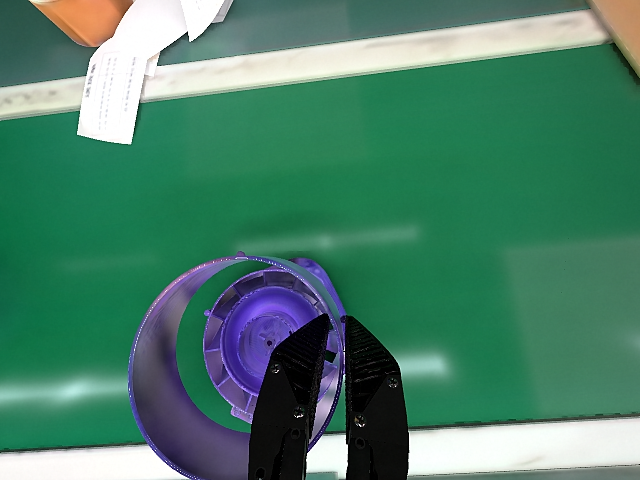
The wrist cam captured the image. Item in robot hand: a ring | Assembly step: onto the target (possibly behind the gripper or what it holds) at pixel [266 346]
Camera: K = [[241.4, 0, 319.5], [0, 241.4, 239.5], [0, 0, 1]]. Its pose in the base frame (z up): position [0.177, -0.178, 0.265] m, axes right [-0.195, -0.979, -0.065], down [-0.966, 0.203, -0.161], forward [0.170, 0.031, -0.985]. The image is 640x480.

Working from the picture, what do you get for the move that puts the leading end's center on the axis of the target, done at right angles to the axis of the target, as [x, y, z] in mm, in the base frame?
[-8.2, 0.4, 0.0]
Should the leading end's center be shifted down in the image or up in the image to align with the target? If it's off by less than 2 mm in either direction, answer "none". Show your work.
Leading end at (258, 340), target at (266, 346)
Gap along the axis ≈ 17.1 mm
Pushed straight on, it lands at (265, 335)
Its miss has a component of 10.6 px up in the image
Scale that way ≈ 1.3 px/mm
Offset = 10.6 / 1.3 = 8.2 mm
Final answer: down
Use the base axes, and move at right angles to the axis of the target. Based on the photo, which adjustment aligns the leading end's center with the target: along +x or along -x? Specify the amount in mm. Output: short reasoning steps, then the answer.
Move right ≈ 1.2 mm, along [-0.20, -0.98, 0.00]
Move down in the image ≈ 8.1 mm, along [-0.98, 0.20, 0.00]
x: 1.2 × -0.2 + 8.1 × -0.98 = -8.2 mm
Final answer: -x, 8.2 mm
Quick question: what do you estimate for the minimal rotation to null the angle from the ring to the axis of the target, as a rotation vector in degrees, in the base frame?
[-4, 0, 0]
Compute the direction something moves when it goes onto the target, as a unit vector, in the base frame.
[0.00, 0.00, -1.00]
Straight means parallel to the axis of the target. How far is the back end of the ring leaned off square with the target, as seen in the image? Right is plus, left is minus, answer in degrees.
4°
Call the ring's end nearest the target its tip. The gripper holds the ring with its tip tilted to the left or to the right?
The tip is tilted to the left.
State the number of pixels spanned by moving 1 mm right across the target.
1.2
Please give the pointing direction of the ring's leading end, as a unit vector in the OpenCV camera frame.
[0.00, 0.17, 0.99]
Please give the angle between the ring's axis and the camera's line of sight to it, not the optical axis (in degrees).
18 degrees
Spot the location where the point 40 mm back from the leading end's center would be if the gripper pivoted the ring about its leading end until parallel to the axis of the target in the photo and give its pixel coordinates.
(236, 358)
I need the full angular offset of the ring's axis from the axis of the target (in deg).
4 degrees
